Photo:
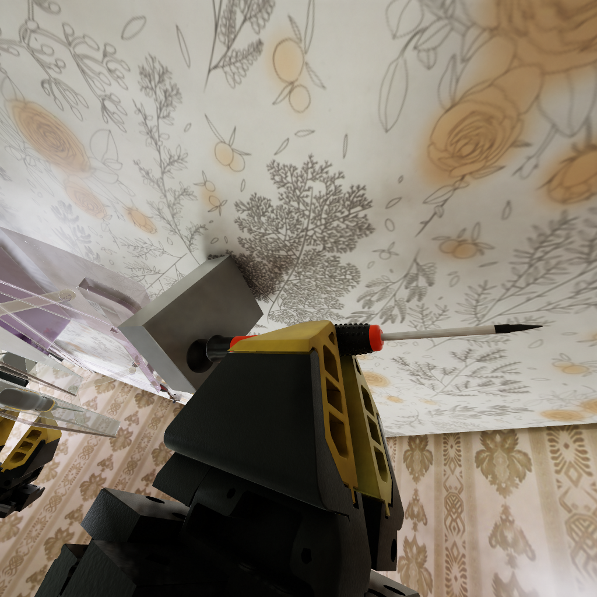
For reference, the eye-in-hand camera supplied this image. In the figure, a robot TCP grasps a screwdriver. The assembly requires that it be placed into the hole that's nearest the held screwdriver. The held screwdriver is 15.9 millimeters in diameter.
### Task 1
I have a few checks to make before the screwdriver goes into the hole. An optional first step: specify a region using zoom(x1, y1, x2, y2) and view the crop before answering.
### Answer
zoom(160, 280, 260, 380)
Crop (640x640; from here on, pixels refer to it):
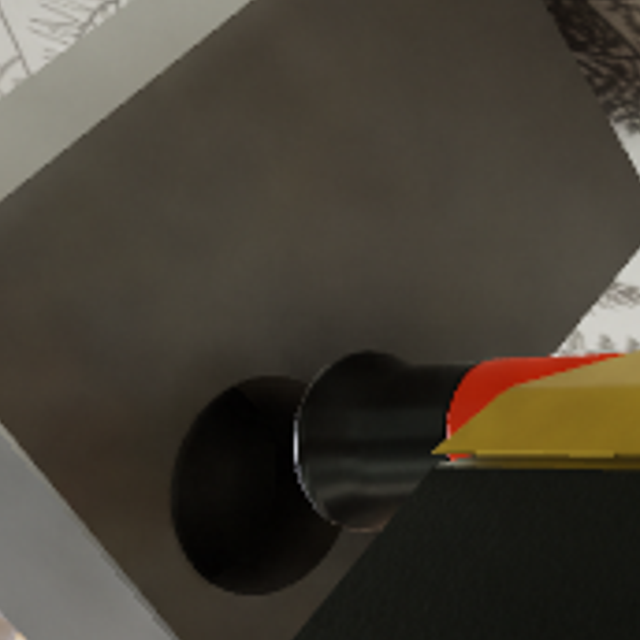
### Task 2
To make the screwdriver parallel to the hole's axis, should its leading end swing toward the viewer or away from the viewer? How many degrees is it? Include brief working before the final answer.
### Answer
Leading end at (355, 441)
10 mm back along its center line: (436, 435)
If it were straight, that would be at (432, 443)
The difference has a component of 4.3 px away from the viewer
At about 8.86 px/mm, that's 4.3 / 8.86 = 0.5 mm
Its back end leans asin(0.5 / 10) = 3° that way, so its leading end points toward the viewer
Final answer: 3° away
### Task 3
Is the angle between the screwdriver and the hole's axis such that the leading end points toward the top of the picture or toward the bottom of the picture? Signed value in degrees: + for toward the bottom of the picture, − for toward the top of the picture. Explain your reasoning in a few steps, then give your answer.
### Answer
Leading end at (355, 441)
10 mm back along its center line: (436, 435)
If it were straight, that would be at (432, 443)
The difference has a component of 8.2 px toward the top of the picture
At about 11.76 px/mm, that's 8.2 / 11.76 = 0.7 mm
Its back end leans asin(0.7 / 10) = 4° that way, so its leading end points toward the bottom of the picture
Final answer: 4
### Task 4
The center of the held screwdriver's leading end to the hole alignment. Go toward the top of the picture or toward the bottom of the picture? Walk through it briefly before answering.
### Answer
Leading end at (355, 441), hole at (266, 484)
Gap along the axis ≈ 8.4 mm
Pushed straight in, it lands at (295, 439)
Its miss has a component of 45.9 px toward the top of the picture
Scale that way ≈ 11.19 px/mm
Offset = 45.9 / 11.19 = 4.1 mm
Final answer: down
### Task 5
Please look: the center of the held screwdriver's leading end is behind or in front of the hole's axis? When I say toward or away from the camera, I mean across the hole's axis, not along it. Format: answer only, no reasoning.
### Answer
behind
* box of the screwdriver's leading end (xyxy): [284, 352, 421, 531]
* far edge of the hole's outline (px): (353, 486)
